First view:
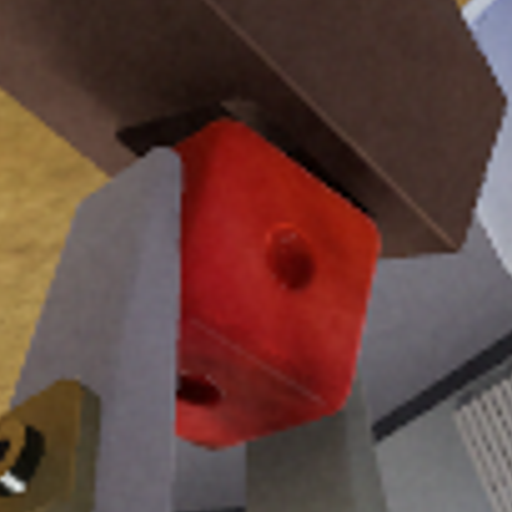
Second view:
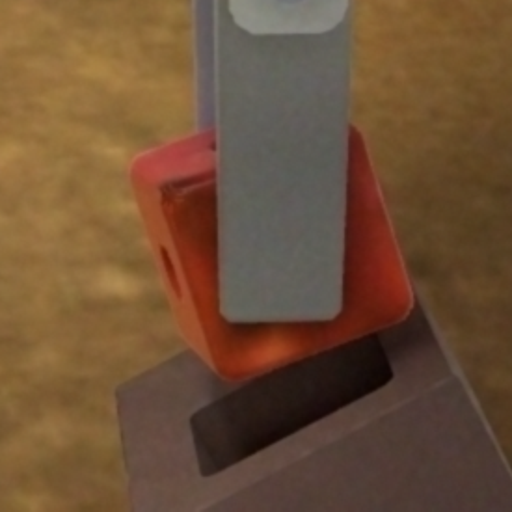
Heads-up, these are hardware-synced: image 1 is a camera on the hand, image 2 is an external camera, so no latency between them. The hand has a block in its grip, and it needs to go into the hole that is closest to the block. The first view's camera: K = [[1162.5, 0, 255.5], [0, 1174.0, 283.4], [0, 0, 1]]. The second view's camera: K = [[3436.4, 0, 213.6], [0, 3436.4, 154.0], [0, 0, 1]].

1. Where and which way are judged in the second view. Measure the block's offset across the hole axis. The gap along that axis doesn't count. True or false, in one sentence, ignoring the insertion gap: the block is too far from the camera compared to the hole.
True, it is too far from the camera.
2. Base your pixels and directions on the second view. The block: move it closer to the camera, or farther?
Closer
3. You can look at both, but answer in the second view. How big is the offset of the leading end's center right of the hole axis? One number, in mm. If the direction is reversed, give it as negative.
6.7
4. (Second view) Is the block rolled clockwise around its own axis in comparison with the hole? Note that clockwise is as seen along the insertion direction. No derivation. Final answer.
No
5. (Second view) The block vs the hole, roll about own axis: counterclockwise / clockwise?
Counterclockwise
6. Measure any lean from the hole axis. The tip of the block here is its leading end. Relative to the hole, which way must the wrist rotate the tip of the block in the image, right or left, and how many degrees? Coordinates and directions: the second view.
Right, 10 degrees
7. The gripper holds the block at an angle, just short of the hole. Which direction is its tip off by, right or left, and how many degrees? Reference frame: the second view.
Left, 10 degrees
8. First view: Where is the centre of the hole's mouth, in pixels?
(243, 177)
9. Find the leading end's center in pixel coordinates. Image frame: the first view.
(243, 205)
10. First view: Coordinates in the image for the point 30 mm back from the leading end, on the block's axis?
(197, 367)
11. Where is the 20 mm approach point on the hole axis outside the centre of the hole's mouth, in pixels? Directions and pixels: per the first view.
(201, 279)
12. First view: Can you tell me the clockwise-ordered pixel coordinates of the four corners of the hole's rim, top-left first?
(108, 132), (248, 95), (381, 223), (239, 242)
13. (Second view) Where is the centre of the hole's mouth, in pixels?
(288, 398)
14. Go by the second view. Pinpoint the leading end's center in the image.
(299, 332)
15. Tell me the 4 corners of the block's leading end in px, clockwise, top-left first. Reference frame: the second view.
(184, 345), (367, 277), (420, 318), (227, 390)
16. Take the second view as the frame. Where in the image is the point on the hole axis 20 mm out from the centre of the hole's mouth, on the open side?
(231, 293)
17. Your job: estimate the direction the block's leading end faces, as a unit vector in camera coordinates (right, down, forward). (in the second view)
[0.30, 0.93, 0.22]
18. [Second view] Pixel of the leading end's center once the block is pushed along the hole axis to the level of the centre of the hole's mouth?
(322, 374)
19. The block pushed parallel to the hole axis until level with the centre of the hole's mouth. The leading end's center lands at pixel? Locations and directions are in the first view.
(260, 162)
